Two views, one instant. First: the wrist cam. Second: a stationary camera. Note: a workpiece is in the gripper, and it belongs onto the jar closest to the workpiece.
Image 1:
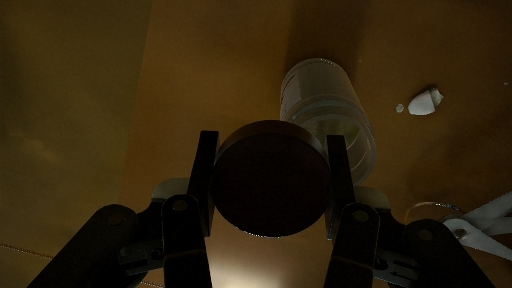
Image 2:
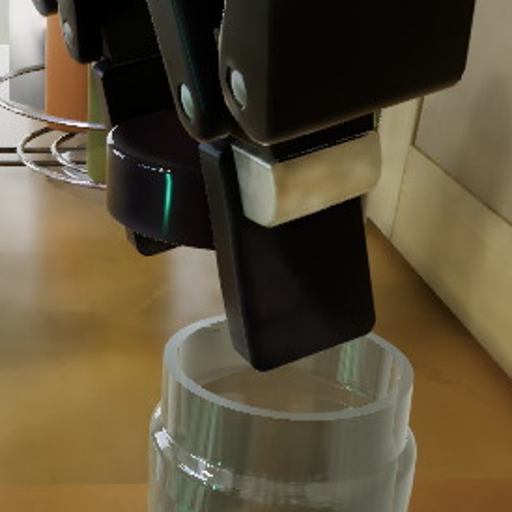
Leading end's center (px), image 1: (271, 172)
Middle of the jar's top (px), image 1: (329, 156)
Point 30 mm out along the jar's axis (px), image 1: (338, 195)
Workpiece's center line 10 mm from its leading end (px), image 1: (271, 186)
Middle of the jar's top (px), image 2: (286, 360)
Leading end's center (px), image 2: (234, 206)
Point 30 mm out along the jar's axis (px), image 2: (301, 175)
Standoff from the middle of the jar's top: 17.5 mm
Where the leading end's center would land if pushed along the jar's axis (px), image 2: (229, 301)
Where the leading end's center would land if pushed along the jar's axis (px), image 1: (272, 151)
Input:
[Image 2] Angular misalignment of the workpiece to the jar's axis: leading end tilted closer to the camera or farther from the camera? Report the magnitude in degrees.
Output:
Farther, 1 degree
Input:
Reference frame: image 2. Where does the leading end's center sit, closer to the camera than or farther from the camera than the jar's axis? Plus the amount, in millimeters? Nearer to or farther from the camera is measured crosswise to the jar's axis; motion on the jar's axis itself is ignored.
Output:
Farther, 22.0 mm
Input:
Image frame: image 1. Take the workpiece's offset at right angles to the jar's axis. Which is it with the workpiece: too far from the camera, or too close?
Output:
Too close to the camera, 4.7 mm.
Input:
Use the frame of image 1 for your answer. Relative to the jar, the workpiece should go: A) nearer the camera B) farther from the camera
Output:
B
